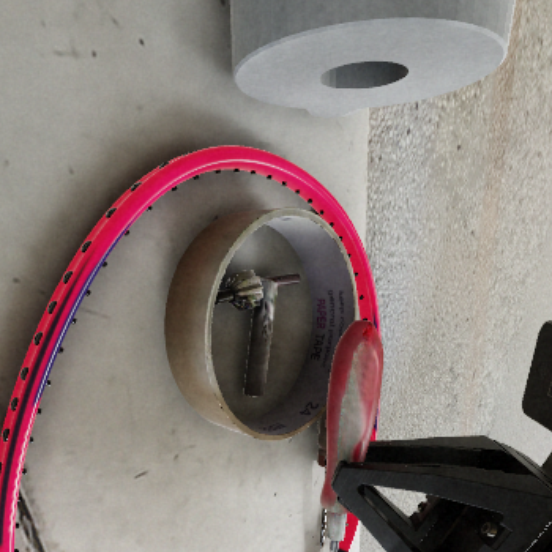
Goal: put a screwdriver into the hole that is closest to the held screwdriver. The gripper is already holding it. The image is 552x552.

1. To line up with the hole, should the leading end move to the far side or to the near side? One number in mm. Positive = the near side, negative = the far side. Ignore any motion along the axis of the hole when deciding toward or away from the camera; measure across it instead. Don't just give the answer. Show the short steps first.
Leading end at [363, 320], hole at [363, 76]
Gap along the axis ≈ 69.2 mm
Pushed straight in, it lands at [379, 83]
Its miss has a component of 8.2 px to the far side
Scale that way ≈ 1.0 px/mm
Offset = 8.2 / 1.0 = 8.2 mm
=> 8.2
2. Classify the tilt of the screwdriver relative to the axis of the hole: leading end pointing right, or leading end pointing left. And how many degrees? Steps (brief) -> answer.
Leading end at [363, 320]
50 mm back along its center line: [347, 445]
If it were straight, that would be at [354, 445]
The difference has a component of 7.1 px left
At about 2.4 px/mm, that's 7.1 / 2.4 = 3.0 mm
Its tail end leans asin(3.0 / 50) = 3° that way, so its leading end points right
=> 3 degrees right
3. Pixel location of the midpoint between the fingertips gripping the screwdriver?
[334, 465]
